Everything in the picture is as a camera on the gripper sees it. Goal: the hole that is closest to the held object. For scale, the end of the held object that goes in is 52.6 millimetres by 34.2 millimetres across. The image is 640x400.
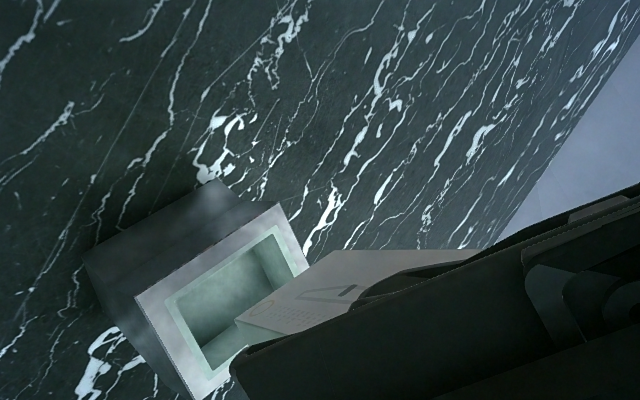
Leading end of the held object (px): [305, 318]
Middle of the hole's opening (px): [243, 300]
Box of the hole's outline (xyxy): [173, 232, 304, 371]
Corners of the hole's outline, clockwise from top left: [173, 301], [272, 232], [304, 299], [212, 371]
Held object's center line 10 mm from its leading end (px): [316, 320]
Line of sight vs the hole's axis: 30 deg
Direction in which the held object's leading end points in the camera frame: [-0.44, 0.07, 0.90]
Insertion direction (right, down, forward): [-0.58, 0.00, 0.81]
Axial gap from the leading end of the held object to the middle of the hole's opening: 35.1 mm
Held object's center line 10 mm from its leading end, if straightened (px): [319, 321]
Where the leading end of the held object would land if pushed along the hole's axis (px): [262, 306]

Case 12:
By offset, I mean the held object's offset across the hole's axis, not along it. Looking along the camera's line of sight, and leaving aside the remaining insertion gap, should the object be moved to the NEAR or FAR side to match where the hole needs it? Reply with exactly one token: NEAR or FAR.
NEAR

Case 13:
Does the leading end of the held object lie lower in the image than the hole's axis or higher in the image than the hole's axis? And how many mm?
Lower, 0.5 mm

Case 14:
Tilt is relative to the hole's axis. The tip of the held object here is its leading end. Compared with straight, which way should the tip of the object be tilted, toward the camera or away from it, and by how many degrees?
Toward the camera, 10°

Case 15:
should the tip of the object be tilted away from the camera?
no

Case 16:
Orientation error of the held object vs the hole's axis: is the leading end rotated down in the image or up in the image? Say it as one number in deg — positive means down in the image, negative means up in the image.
1
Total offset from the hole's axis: 10.4 mm
